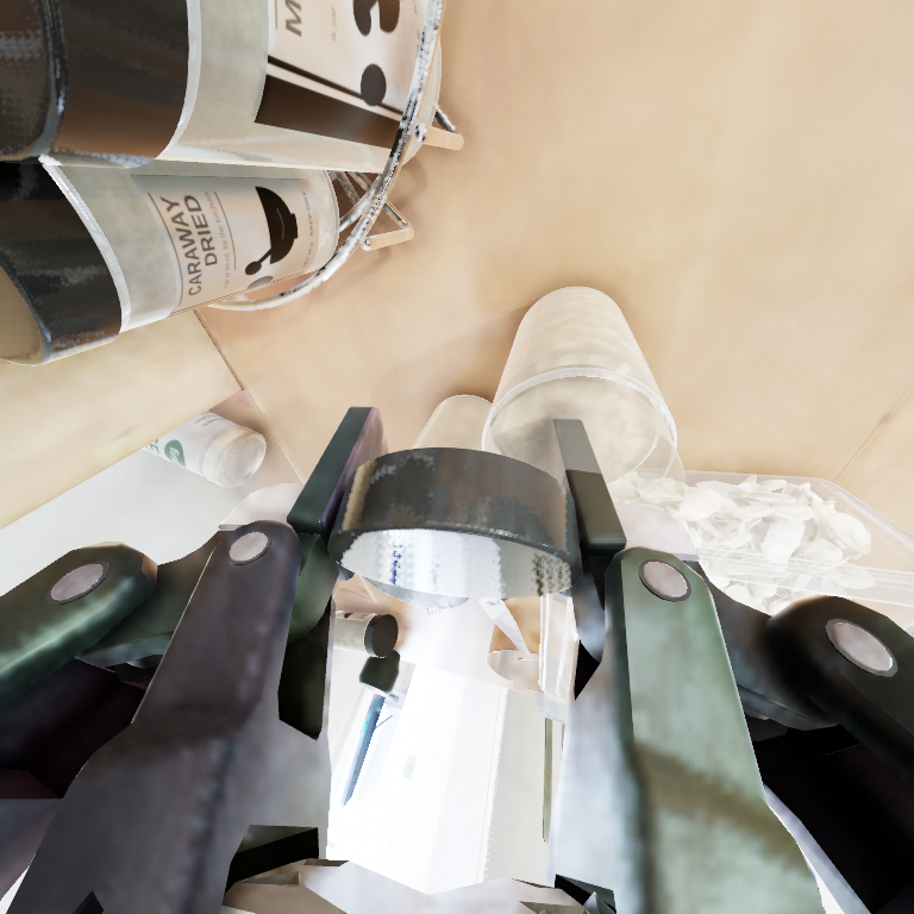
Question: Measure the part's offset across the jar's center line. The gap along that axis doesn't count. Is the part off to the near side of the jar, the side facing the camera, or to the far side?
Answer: far
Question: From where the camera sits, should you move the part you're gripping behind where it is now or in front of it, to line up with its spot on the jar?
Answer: In front
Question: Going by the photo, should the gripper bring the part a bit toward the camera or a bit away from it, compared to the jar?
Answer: A bit toward the camera, 2 mm.
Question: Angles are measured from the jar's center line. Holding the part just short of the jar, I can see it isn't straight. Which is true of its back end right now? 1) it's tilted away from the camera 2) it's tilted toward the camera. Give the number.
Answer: 1
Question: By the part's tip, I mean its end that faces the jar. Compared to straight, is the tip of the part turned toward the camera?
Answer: Yes
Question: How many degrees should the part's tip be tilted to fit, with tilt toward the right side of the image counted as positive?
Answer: 9°
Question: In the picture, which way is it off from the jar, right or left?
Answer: left
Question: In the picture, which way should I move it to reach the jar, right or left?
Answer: right
